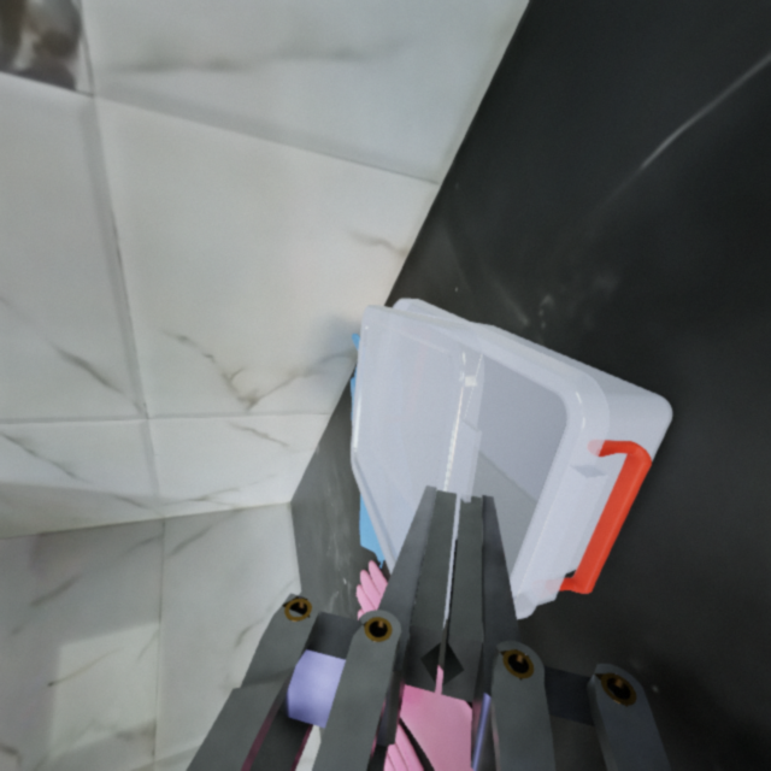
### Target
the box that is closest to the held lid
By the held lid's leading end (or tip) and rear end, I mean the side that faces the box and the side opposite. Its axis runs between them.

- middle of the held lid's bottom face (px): (396, 426)
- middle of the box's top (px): (435, 429)
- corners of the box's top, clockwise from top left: (387, 291), (619, 400), (513, 657), (362, 440)
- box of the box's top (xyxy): [362, 291, 619, 657]
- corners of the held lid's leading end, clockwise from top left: (372, 303), (492, 331), (440, 660), (358, 463)
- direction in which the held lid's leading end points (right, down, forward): [0.97, 0.04, 0.26]
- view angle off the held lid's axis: 73.4 degrees
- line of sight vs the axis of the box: 57.4 degrees
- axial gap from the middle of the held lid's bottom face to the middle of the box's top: 26.9 mm
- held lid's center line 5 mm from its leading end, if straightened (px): (389, 426)
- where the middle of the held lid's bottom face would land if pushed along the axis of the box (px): (432, 424)
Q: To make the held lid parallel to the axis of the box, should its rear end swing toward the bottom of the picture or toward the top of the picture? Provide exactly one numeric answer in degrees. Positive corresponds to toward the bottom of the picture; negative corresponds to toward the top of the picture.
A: 3.3
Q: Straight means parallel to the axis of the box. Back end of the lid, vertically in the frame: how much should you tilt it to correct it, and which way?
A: 3.3°, down
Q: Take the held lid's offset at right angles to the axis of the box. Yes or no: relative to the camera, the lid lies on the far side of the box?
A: Yes
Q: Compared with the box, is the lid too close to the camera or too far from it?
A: Too far
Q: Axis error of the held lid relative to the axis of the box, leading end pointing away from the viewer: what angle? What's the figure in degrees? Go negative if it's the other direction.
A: -10.4
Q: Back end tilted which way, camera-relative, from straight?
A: Away from the camera.
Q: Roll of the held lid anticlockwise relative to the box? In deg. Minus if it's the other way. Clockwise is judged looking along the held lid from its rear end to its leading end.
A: 8.5
